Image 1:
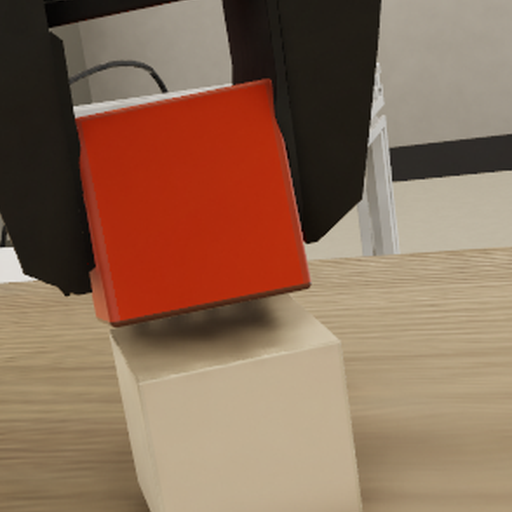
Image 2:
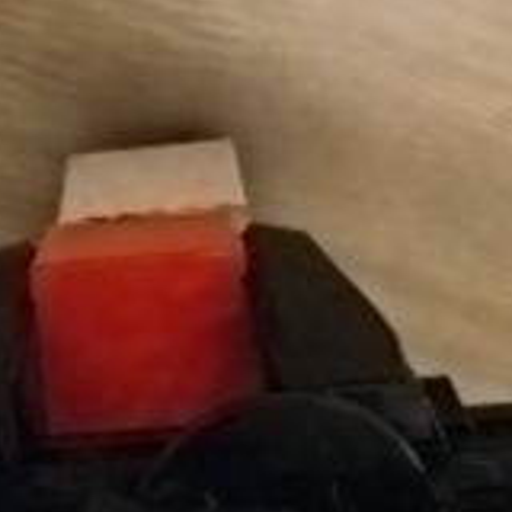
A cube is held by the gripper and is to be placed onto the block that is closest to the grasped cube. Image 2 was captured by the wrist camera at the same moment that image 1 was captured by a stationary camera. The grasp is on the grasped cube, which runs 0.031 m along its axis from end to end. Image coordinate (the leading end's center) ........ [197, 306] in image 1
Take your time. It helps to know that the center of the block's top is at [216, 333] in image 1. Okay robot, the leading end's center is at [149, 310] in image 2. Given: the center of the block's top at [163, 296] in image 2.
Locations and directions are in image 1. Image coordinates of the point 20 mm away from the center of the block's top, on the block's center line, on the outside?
[197, 208]

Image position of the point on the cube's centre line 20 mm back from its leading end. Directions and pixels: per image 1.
[173, 179]

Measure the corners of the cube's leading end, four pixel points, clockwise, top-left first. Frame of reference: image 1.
[96, 322], [272, 287], [315, 288], [111, 329]

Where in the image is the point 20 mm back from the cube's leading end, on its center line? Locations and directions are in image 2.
[149, 345]

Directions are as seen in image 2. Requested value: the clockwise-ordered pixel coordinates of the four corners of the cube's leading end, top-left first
[46, 224], [231, 209], [257, 400], [67, 412]

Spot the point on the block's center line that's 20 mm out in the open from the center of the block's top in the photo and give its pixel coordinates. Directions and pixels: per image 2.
[167, 362]

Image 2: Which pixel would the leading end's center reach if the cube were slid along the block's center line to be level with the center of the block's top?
[149, 296]

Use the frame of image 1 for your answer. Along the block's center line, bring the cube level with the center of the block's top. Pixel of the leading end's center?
[202, 335]

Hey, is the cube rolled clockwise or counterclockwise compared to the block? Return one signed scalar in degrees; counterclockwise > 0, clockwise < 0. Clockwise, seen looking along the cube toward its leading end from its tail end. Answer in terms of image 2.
-0.7

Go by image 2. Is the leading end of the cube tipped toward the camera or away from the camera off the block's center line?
away

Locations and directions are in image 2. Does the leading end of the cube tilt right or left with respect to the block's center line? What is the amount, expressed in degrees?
right, 0.9°

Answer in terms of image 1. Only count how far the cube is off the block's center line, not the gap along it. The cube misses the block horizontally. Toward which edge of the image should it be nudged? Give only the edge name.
right
